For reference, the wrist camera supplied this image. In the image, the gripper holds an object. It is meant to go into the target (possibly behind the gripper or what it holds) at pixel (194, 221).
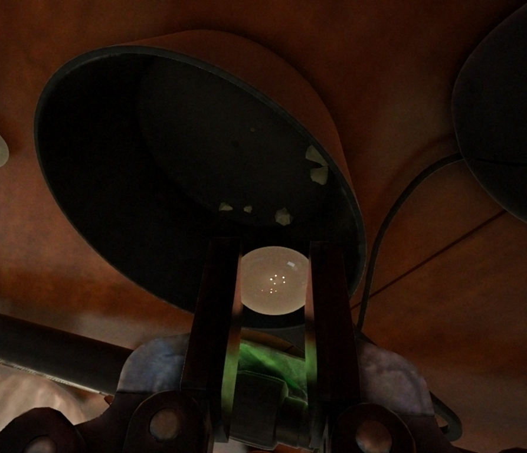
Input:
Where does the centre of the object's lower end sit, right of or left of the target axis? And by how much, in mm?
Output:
23.0 mm right
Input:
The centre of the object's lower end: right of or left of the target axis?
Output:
right
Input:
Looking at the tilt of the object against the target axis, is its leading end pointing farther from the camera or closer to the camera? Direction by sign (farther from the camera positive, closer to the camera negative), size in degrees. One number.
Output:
5
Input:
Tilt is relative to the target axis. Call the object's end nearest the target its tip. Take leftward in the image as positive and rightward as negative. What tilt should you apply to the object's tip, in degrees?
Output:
-11°
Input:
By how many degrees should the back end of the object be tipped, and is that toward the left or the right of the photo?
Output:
11°, toward the left.
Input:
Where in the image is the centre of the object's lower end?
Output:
[274, 268]
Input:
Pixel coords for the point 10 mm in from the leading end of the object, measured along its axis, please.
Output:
[273, 300]
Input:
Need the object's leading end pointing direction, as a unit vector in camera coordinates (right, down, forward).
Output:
[0.10, -0.67, 0.74]
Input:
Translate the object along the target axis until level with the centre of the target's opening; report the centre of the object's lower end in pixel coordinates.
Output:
[279, 250]
